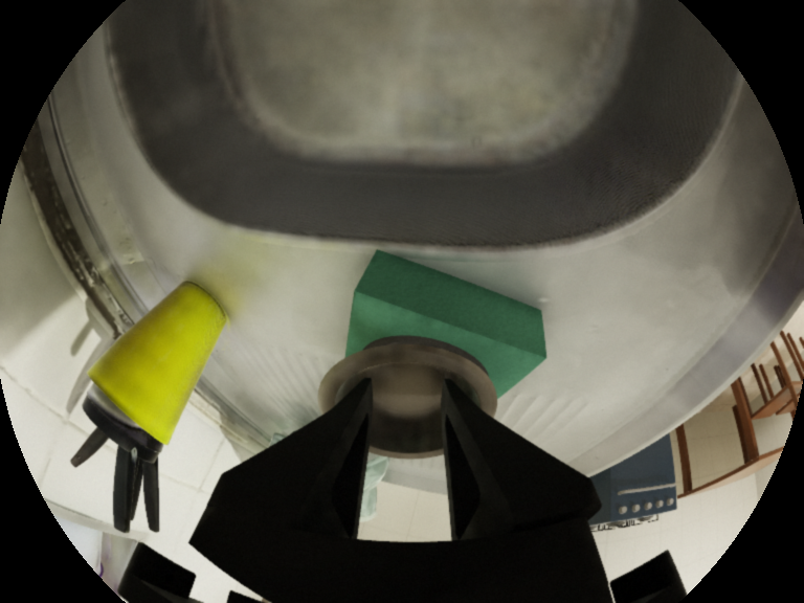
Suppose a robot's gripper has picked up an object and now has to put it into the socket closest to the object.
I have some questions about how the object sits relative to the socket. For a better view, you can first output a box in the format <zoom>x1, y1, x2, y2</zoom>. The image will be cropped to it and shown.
<zoom>260, 260, 490, 490</zoom>
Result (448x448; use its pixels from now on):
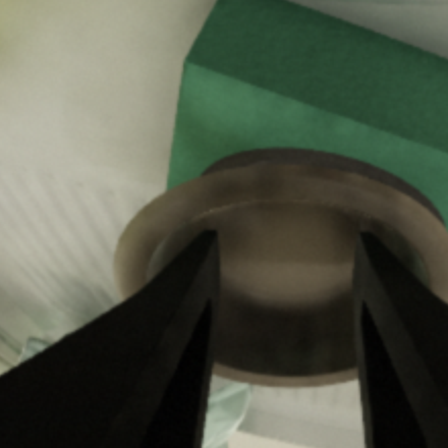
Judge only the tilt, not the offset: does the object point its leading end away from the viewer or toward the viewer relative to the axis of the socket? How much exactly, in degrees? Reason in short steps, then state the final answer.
If it were straight, the object would be seen about 63° from end-on
It's seen about 46° from end-on
Its tail end leans 63 - 46 = 17° toward the viewer, so its leading end points away from the viewer
So: 17° away
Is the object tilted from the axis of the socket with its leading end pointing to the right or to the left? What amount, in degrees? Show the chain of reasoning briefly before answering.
Leading end at [289, 243]
10 mm back along its center line: [287, 277]
If it were straight, that would be at [278, 283]
The difference has a component of 7.9 px to the right
At about 4.81 px/mm, that's 7.9 / 4.81 = 1.6 mm
Its tail end leans asin(1.6 / 10) = 9° that way, so its leading end points to the left
So: 9° left
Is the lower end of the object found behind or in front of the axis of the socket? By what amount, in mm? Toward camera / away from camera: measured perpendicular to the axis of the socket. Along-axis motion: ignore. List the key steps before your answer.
Leading end at [289, 243], socket at [317, 229]
Gap along the axis ≈ 9.9 mm
Pushed straight in, it lands at [299, 206]
Its miss has a component of 18.3 px toward the viewer
Scale that way ≈ 2.13 px/mm
Offset = 18.3 / 2.13 = 8.6 mm
So: 8.6 mm in front
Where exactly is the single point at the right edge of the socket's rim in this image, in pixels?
[425, 254]
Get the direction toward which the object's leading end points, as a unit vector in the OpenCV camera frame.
[0.05, -0.48, 0.88]
